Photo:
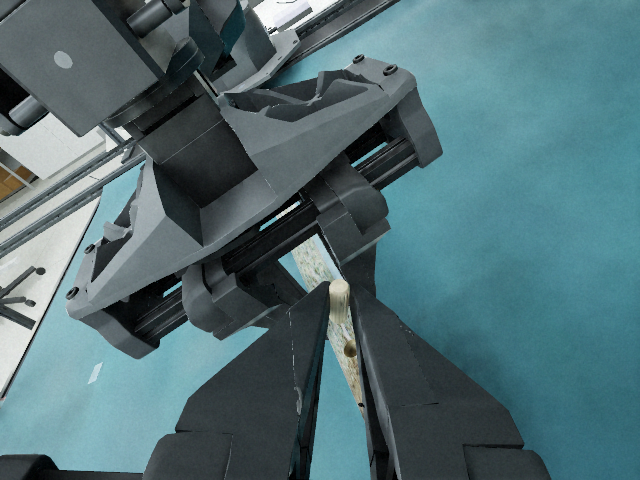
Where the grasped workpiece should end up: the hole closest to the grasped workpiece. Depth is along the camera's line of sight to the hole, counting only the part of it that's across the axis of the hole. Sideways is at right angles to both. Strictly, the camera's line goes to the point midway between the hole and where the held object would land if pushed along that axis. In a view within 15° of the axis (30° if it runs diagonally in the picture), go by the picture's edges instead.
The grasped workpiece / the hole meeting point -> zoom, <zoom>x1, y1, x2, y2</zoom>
<zoom>260, 260, 380, 380</zoom>
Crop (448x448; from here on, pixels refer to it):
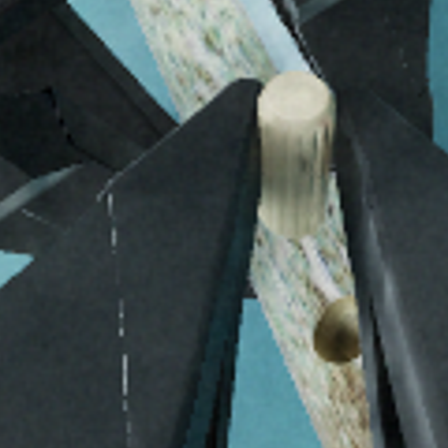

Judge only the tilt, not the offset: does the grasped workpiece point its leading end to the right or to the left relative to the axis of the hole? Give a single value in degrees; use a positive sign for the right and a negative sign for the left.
-20

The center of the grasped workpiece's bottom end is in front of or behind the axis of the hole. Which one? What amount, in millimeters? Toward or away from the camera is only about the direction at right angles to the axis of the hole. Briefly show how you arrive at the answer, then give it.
Leading end at [292, 216], hole at [343, 329]
Gap along the axis ≈ 13.8 mm
Pushed straight in, it lands at [341, 271]
Its miss has a component of 43.1 px away from the viewer
Scale that way ≈ 7.05 px/mm
Offset = 43.1 / 7.05 = 6.1 mm
Answer: 6.1 mm behind

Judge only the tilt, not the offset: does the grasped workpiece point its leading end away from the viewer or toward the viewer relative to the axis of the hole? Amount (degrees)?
18 deg away

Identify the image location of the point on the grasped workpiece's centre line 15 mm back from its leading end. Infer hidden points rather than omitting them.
[295, 145]

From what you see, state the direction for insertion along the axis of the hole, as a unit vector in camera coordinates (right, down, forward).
[0.46, 0.62, 0.64]

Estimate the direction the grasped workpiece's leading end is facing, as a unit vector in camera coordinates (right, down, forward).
[0.02, 0.66, 0.75]
